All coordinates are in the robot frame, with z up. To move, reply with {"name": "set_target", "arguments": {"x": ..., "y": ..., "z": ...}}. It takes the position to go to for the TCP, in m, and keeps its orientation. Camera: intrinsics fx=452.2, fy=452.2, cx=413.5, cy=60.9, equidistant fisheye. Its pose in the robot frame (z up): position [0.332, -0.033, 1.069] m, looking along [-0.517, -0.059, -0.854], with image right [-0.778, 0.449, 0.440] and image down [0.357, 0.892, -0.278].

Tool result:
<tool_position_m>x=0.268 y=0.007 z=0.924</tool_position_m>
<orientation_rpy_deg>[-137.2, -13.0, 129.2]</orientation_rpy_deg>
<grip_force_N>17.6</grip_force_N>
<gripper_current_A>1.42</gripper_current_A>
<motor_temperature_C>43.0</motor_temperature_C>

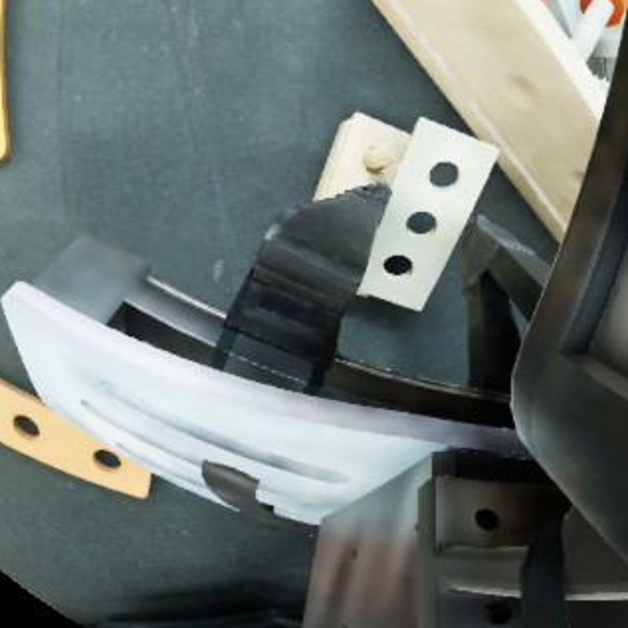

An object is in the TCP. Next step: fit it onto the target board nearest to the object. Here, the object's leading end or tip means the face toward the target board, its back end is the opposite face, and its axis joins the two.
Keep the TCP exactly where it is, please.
{"name": "set_target", "arguments": {"x": 0.268, "y": 0.007, "z": 0.924}}
